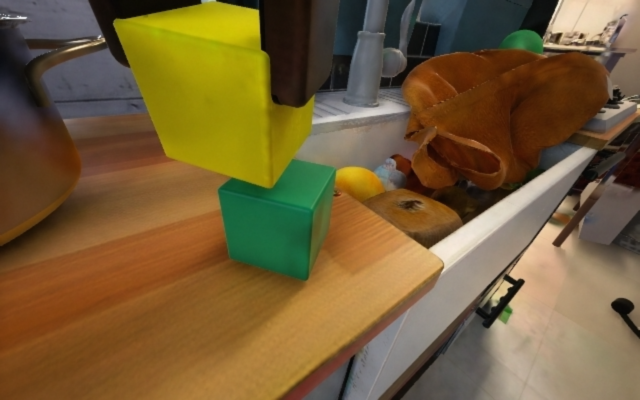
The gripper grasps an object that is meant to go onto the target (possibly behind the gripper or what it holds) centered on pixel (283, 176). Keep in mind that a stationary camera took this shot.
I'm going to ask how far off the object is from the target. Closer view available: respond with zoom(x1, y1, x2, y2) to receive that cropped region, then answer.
zoom(70, 0, 410, 340)
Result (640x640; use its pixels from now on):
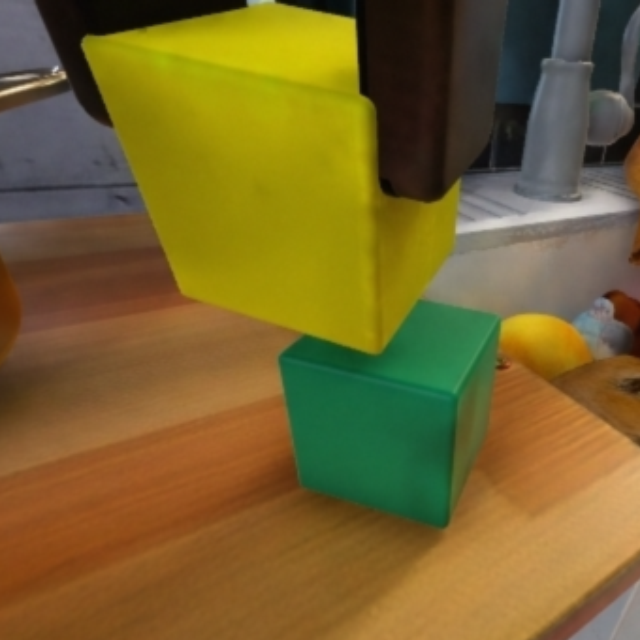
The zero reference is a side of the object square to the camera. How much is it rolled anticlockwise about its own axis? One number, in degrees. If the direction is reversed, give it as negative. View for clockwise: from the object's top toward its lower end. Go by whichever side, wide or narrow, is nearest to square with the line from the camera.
-33
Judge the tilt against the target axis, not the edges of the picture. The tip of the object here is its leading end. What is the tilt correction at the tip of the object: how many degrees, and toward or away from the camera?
12° toward the camera
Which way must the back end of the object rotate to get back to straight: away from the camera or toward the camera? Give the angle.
Away from the camera, 12°
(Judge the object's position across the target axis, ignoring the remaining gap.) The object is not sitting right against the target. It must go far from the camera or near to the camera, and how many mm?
Far from the camera, by 1.0 mm.
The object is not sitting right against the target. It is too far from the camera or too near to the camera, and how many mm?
Too near to the camera, by 1.0 mm.
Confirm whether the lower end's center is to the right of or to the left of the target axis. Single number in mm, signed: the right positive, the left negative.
-10.3
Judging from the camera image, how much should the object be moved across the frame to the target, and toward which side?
10.3 mm toward the right
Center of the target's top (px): [401, 331]
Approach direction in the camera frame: [-0.08, 0.83, 0.55]
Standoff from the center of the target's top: 11.1 mm
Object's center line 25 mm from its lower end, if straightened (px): [315, 75]
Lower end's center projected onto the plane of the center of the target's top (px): [338, 336]
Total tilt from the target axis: 12 deg
